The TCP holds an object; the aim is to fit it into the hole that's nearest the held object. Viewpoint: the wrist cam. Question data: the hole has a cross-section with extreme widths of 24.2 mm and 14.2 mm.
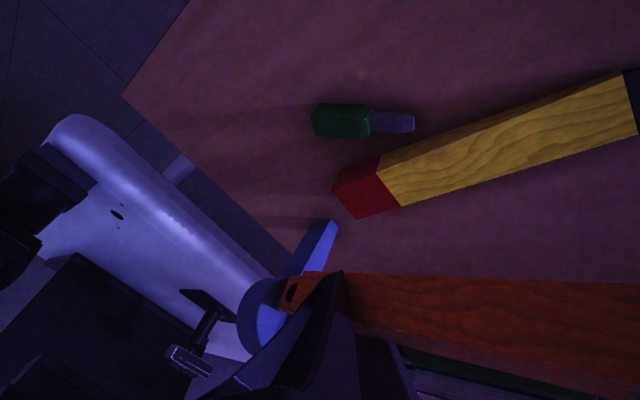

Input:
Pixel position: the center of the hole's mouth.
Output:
(291, 318)
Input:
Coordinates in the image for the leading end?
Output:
(289, 294)
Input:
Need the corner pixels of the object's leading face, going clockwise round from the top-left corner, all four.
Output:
(289, 276), (301, 282), (288, 313), (276, 307)
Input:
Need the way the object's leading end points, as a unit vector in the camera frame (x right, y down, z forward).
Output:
[-0.59, 0.15, 0.79]
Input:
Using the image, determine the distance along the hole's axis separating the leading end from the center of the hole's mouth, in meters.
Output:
0.0043 m
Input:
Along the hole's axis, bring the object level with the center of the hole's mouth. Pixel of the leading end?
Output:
(284, 294)
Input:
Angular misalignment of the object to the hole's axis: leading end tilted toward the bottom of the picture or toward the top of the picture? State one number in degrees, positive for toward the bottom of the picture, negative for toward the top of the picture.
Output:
-5
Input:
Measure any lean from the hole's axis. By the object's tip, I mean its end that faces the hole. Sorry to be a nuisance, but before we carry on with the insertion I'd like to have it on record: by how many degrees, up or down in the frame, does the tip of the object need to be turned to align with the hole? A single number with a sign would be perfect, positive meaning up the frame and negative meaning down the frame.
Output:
-5°
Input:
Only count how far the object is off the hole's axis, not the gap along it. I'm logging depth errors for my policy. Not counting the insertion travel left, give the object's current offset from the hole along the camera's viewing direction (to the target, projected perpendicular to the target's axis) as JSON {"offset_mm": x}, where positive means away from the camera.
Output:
{"offset_mm": -6.5}
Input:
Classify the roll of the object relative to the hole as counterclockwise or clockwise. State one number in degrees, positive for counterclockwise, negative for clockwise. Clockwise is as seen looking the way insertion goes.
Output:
9
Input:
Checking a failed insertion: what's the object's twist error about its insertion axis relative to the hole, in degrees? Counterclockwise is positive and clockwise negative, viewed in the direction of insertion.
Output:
9°
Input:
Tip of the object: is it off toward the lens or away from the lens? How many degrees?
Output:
Away from the lens, 7°
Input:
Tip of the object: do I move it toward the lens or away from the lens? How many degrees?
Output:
Toward the lens, 7°
